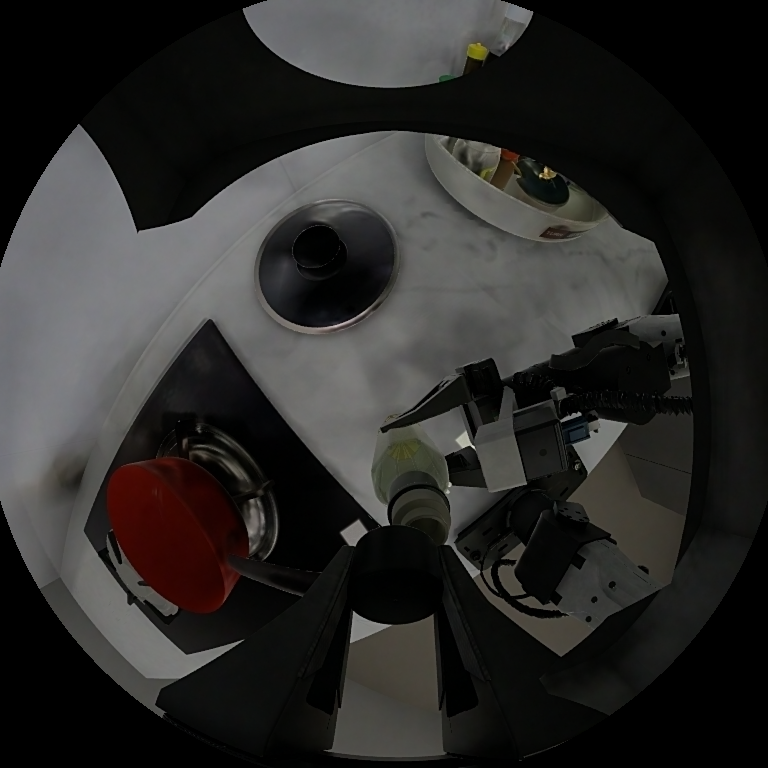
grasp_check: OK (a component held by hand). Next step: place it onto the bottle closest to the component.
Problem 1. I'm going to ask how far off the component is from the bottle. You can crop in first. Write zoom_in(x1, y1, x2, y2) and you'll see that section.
zoom_in(300, 450, 480, 630)
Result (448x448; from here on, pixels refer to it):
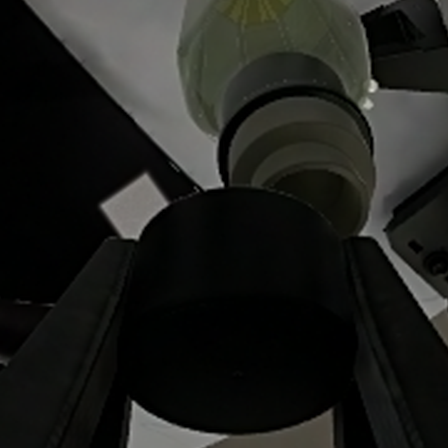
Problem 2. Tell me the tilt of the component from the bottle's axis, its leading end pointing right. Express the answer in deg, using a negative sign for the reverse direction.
2
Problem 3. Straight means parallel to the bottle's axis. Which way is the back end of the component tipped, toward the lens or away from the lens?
Away from the lens
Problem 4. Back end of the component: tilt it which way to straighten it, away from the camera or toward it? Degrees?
Toward the camera, 7°
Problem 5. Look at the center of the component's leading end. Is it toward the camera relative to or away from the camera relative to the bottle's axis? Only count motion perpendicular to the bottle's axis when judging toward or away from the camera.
Away
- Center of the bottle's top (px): [310, 213]
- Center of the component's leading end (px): [238, 263]
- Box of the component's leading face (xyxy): [134, 184, 342, 329]
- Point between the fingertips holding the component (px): [238, 263]
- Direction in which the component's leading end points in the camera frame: [0.03, -0.12, 0.99]
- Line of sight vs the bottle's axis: 32°
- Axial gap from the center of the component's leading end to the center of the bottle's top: 8 mm
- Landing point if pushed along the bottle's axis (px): [237, 235]
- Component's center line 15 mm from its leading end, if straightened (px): [239, 327]
